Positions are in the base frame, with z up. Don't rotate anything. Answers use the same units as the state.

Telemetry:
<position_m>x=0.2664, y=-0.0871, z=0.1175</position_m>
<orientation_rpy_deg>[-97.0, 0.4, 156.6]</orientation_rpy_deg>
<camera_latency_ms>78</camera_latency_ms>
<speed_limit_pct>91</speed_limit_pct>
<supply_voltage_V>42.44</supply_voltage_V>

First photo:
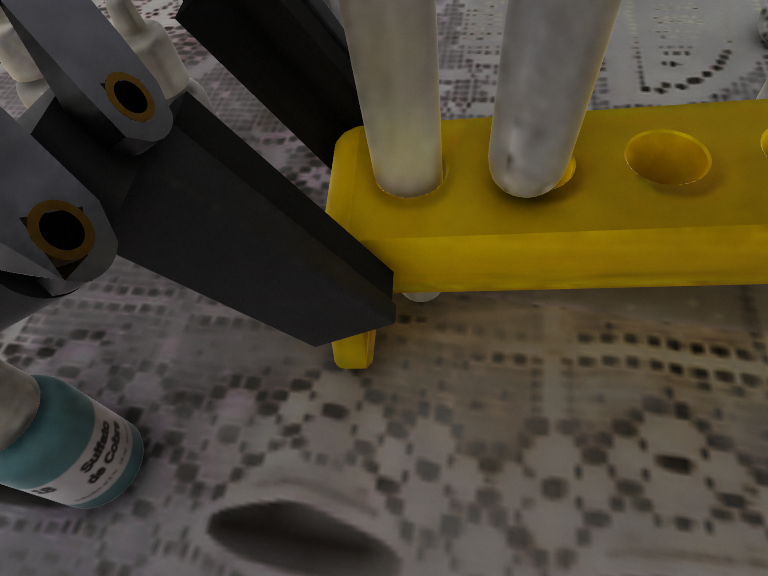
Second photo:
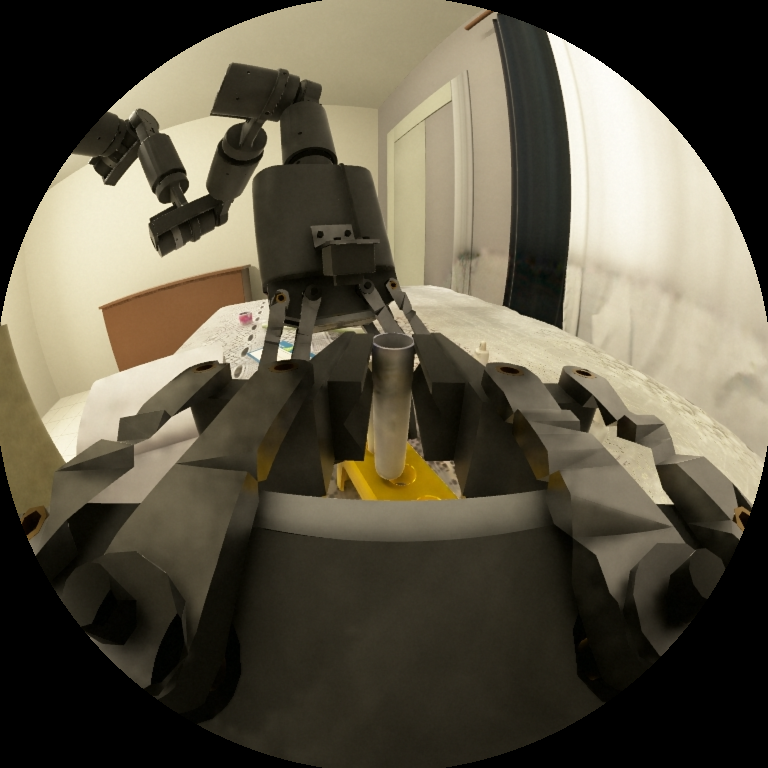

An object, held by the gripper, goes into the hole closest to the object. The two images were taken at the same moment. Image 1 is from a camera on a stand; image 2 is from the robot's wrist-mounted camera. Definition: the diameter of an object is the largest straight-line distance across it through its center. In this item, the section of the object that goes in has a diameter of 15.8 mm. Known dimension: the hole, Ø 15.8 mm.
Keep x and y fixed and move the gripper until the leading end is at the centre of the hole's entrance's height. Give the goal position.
x=0.2664, y=-0.0871, z=0.1162
